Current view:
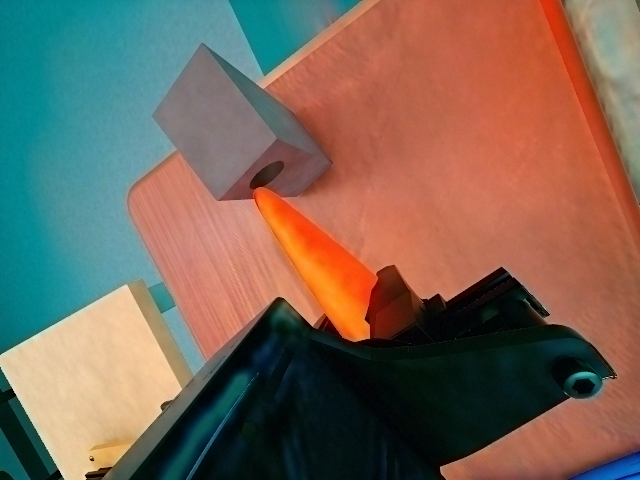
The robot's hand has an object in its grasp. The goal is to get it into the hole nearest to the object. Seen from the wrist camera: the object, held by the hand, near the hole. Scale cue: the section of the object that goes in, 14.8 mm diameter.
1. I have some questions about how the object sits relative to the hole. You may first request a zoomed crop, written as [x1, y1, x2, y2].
[210, 110, 370, 270]
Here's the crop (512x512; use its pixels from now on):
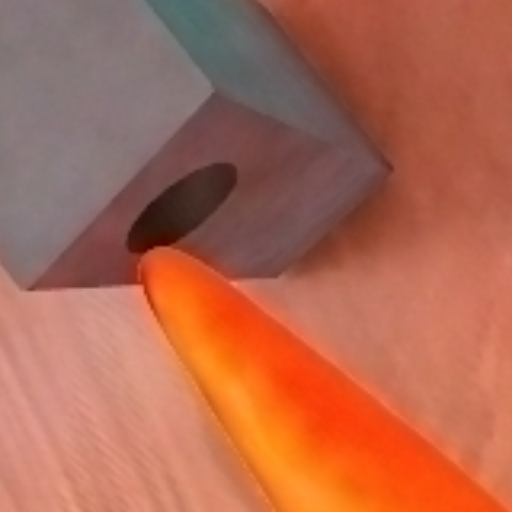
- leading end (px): (147, 253)
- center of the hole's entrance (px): (183, 209)
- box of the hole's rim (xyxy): [126, 162, 237, 254]
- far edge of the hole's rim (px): (195, 229)
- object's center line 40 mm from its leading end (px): (344, 473)
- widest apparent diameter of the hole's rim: 136 px
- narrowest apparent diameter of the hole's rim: 49 px
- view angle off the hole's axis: 70 degrees
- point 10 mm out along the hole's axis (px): (227, 266)
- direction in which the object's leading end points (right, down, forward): [-0.67, -0.74, 0.04]
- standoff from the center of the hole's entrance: 2.1 mm
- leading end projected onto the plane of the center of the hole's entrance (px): (138, 241)
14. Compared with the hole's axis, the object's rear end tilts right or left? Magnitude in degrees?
right, 4 degrees
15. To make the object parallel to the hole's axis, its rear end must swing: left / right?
left
